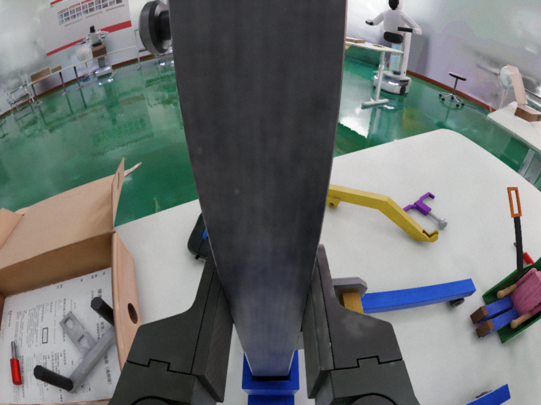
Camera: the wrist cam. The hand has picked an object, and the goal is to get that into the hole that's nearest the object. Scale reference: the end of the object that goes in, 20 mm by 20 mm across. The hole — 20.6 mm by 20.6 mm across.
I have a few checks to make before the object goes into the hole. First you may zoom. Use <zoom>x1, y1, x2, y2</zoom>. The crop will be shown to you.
<zoom>220, 305, 320, 405</zoom>
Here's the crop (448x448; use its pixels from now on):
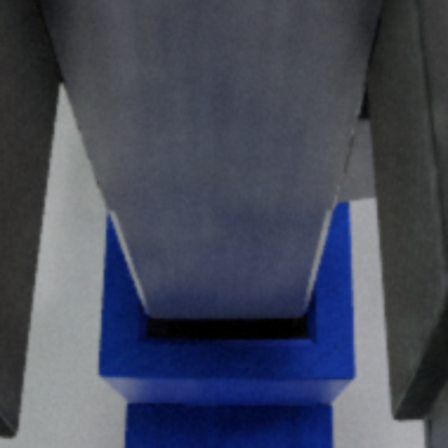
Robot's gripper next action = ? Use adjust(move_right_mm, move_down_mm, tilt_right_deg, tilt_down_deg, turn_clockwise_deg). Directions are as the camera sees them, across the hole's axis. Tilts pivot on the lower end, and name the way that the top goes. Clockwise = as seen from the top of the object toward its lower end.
adjust(0.3, 2.0, 0, 2, 1)
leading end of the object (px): x=225, y=248
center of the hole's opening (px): x=227, y=264
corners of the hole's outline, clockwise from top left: x=148, y=188, x=309, y=189, x=311, y=341, x=142, y=339
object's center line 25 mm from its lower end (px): x=223, y=192
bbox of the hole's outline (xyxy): [142, 188, 311, 341]
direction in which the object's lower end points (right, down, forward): [0.01, 0.77, 0.64]
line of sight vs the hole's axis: 12 deg
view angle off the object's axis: 15 deg
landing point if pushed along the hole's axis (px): x=225, y=250
